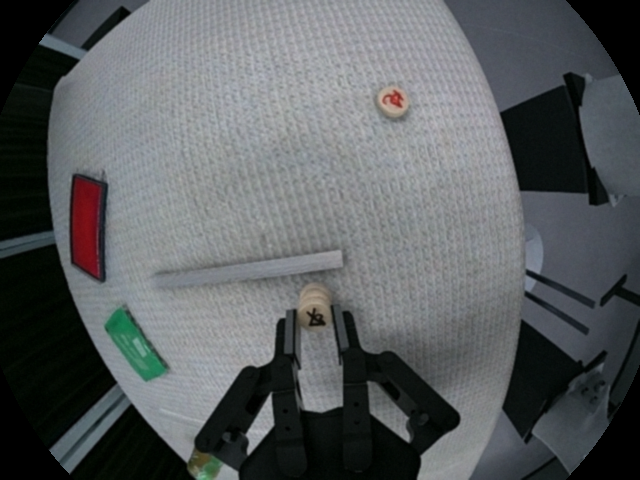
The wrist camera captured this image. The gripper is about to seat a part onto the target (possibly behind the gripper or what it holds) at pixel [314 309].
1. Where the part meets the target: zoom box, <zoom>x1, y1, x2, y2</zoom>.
<zoom>250, 270, 350, 370</zoom>
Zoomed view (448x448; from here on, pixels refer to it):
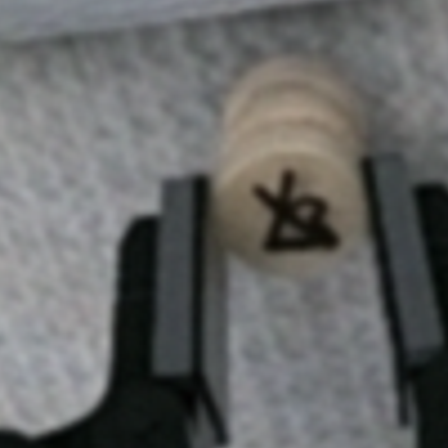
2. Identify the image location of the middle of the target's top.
(290, 176)
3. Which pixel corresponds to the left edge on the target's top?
(219, 163)
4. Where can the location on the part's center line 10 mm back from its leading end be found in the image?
(289, 213)
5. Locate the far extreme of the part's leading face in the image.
(278, 246)
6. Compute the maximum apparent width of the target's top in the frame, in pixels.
143 px
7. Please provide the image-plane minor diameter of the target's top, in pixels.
125 px
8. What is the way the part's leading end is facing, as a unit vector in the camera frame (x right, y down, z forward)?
[-0.03, -0.17, 0.98]
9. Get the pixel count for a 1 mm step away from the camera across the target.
5.4
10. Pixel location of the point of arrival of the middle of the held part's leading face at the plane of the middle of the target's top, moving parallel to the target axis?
(290, 177)
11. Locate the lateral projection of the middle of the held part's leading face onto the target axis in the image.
(289, 182)
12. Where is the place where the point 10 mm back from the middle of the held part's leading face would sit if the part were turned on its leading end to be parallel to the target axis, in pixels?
(284, 213)
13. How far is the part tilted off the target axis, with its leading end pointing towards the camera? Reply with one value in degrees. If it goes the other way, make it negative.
-1.0
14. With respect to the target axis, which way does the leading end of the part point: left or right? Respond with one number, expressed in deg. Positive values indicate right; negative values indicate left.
-4.9
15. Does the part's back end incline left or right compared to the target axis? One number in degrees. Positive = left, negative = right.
-4.9
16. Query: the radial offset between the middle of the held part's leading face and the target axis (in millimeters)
0.3 mm
